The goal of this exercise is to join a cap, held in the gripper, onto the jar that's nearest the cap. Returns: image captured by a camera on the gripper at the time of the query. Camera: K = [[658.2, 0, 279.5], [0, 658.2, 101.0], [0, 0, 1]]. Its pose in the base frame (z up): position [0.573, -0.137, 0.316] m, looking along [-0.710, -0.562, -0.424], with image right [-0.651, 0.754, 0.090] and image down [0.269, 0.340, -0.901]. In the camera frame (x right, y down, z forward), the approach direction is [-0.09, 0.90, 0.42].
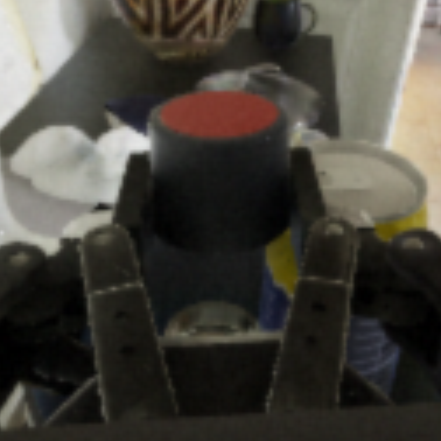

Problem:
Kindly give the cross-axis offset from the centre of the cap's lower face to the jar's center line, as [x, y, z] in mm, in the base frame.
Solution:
[1.3, 1.2, 0.0]

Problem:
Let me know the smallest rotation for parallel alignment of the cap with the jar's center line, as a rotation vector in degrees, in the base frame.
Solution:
[-5, 0, 0]

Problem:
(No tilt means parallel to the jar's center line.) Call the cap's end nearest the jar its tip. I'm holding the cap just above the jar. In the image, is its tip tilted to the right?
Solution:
Yes

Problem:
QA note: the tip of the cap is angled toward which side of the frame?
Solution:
Right

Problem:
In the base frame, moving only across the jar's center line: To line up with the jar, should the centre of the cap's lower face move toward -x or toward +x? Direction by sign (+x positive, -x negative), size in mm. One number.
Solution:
1

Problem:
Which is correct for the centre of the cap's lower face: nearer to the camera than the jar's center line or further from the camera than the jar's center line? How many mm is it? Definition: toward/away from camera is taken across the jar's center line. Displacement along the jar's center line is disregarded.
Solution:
Further, 2 mm

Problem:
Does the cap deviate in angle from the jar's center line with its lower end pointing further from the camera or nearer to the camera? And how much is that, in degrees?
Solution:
Nearer, 3°

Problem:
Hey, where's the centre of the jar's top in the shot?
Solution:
(214, 335)

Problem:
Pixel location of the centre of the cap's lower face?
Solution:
(221, 213)

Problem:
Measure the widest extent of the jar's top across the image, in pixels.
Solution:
99 px

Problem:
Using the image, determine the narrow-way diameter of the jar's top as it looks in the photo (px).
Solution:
74 px

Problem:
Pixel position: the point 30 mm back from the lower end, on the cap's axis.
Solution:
(220, 124)

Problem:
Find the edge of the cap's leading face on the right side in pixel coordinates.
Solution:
(293, 212)

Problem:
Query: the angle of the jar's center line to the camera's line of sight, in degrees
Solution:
45°

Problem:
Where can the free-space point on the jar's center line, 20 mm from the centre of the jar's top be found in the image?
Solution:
(217, 289)

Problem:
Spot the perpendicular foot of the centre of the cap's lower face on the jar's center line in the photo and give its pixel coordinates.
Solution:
(221, 216)

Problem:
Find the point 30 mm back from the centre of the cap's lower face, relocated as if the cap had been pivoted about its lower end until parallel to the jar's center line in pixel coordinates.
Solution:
(227, 127)

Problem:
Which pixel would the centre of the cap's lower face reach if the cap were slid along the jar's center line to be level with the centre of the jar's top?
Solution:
(214, 331)
